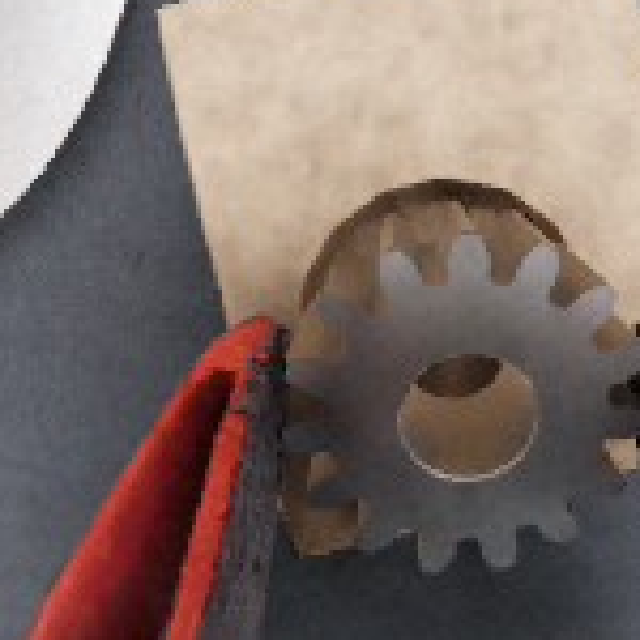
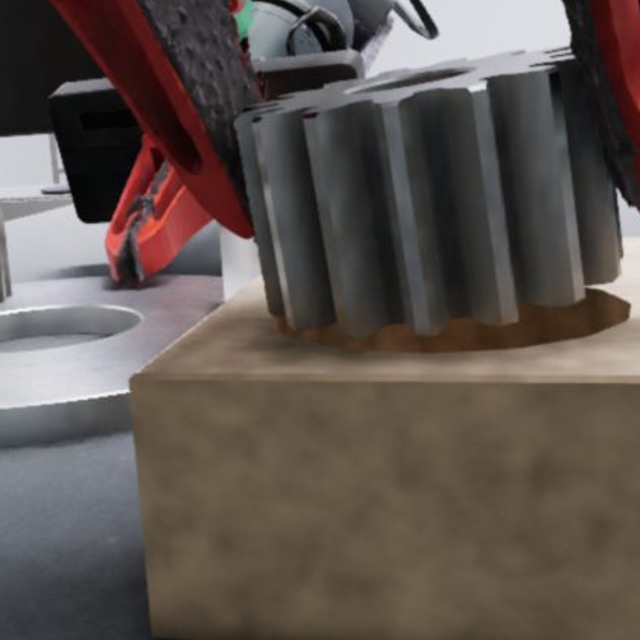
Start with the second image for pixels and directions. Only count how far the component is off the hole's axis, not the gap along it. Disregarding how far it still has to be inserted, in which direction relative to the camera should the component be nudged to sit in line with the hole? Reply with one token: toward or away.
away
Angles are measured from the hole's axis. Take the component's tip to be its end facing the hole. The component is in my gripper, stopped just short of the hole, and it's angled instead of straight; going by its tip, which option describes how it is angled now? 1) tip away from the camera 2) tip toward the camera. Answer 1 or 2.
1
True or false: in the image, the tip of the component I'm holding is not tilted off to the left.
True
